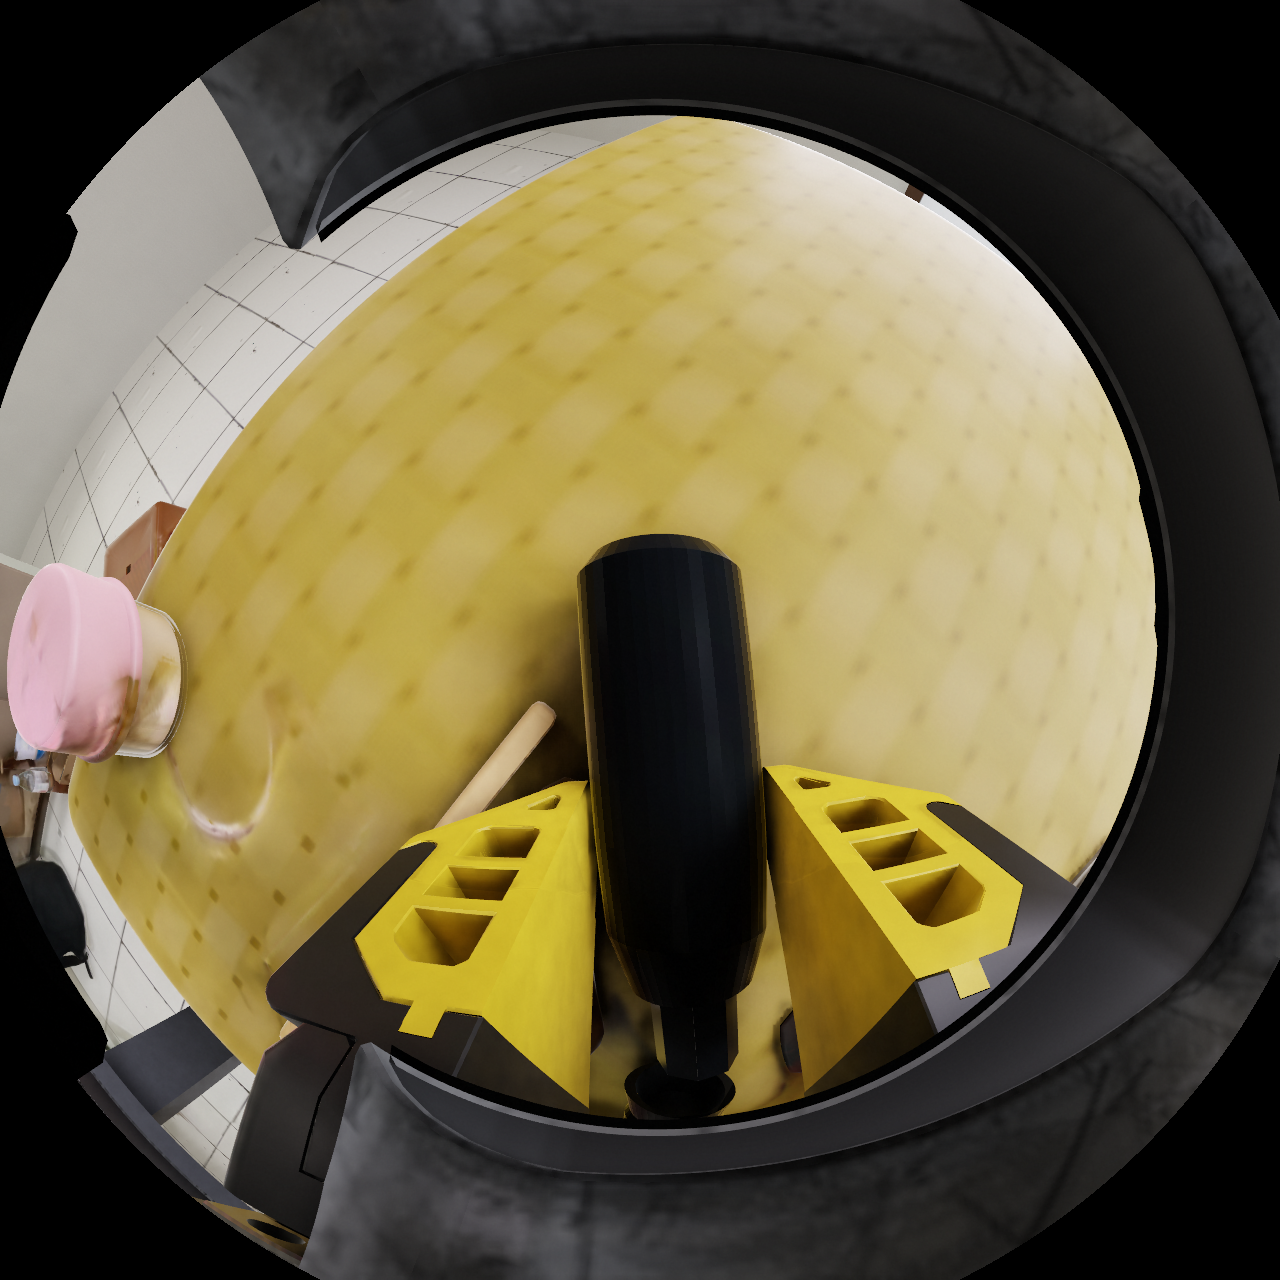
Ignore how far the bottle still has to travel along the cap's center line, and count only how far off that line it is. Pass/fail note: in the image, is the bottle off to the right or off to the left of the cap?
Off to the right
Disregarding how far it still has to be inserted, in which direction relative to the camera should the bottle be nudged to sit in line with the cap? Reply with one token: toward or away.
toward
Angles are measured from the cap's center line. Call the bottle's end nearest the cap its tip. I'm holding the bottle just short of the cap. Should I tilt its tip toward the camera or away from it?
Toward the camera.
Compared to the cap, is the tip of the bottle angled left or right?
Right.
